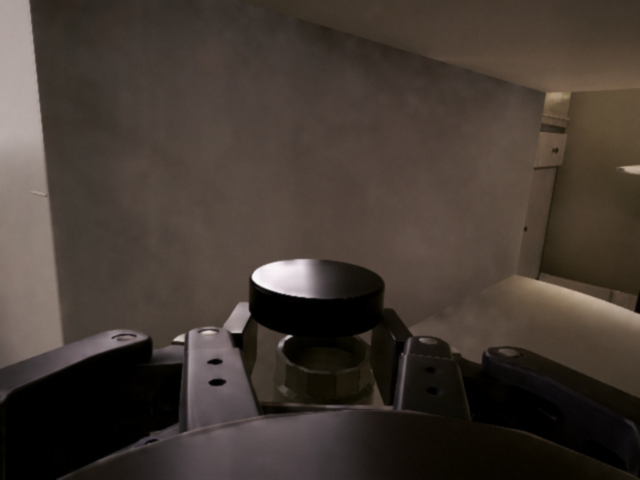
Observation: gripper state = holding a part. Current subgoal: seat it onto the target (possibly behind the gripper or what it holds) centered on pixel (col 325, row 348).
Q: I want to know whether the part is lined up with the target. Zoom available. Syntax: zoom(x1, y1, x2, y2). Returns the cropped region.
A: zoom(130, 170, 440, 480)
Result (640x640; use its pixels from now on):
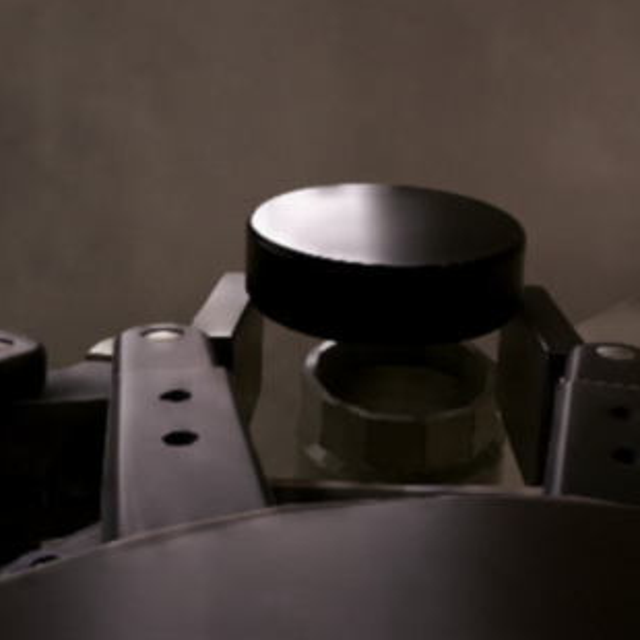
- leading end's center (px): [383, 288]
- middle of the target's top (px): [402, 369]
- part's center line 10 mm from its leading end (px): [386, 230]
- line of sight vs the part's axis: 68°
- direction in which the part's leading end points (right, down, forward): [-0.05, 0.97, 0.22]
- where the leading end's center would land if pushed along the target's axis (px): [377, 436]
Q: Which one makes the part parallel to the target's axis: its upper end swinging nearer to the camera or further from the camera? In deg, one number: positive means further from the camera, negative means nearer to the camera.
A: -1
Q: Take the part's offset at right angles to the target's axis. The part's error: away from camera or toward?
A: Toward the camera.
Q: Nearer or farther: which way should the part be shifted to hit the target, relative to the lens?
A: Farther
